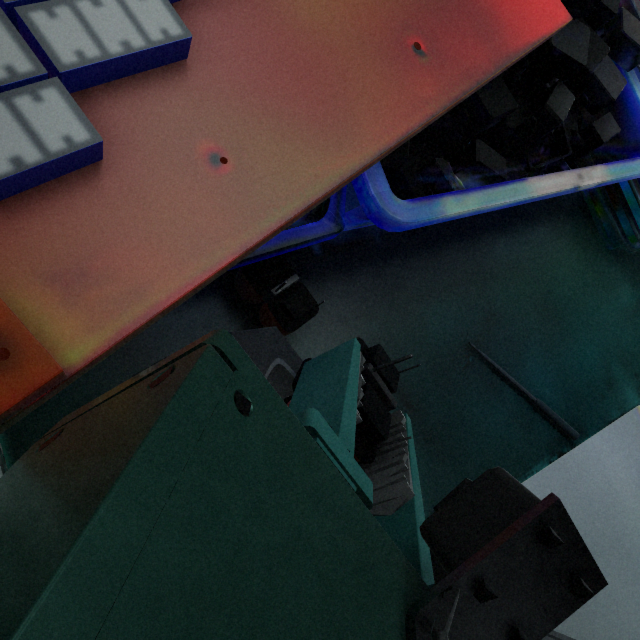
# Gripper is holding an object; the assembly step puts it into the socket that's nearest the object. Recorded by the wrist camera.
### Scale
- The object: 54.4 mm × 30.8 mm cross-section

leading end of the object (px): (307, 414)
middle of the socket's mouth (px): (280, 420)
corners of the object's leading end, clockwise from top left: (306, 355), (339, 400), (309, 485), (266, 433)
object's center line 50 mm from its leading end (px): (409, 378)
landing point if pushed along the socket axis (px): (285, 422)
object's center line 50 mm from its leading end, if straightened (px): (410, 376)
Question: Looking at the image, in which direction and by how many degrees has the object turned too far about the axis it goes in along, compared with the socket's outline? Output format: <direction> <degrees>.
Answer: clockwise 1.6
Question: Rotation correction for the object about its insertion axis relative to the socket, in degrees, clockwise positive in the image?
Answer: -1.6
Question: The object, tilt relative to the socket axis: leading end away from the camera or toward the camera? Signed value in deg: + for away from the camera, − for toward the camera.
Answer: 1.1
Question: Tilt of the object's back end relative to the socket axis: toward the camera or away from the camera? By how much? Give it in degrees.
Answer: toward, 1.1 deg
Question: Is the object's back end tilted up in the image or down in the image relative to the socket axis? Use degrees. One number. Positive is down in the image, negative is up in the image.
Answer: 0.7
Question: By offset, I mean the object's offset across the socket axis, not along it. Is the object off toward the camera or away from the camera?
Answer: away from the camera
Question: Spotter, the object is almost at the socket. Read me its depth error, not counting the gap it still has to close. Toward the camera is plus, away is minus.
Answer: -3 mm
